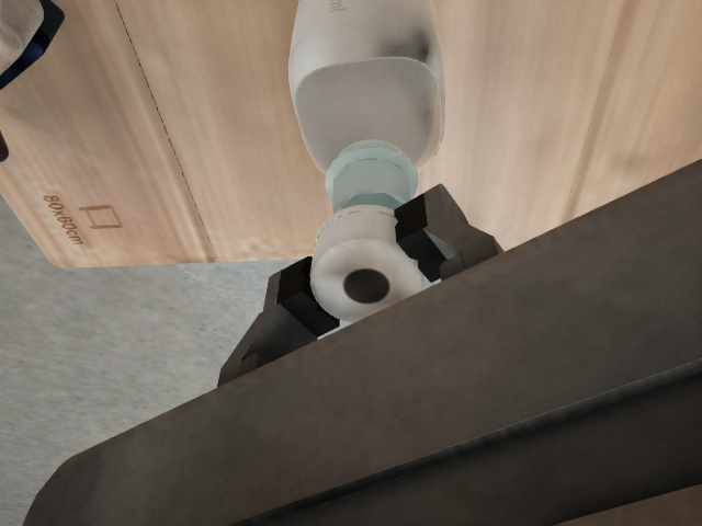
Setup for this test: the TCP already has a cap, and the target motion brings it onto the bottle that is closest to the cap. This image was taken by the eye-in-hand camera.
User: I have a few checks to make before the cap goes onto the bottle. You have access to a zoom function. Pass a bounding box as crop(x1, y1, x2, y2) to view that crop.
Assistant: crop(270, 120, 490, 340)
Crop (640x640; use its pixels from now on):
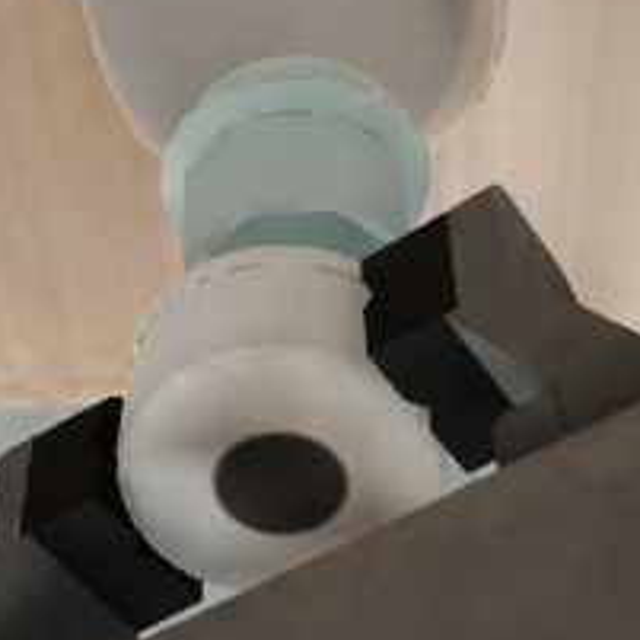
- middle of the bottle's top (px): (299, 285)
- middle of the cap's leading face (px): (284, 372)
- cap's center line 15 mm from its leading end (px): (281, 468)
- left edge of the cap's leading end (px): (131, 373)
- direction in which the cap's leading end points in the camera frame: [0.04, -0.63, 0.78]
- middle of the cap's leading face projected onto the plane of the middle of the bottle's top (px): (282, 268)
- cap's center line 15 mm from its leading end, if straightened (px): (286, 490)
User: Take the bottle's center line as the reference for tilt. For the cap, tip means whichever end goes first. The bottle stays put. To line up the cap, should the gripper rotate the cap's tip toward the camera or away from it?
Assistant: Rotate the tip 12° toward the camera.
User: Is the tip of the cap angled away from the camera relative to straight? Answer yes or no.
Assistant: yes
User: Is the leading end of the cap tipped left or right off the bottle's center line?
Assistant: right
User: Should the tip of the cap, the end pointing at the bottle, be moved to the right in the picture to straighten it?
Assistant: No
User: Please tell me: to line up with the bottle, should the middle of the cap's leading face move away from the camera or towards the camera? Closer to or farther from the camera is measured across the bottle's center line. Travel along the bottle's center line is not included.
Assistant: away
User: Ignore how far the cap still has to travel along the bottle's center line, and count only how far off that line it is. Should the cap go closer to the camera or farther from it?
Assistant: Farther
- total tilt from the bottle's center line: 12°
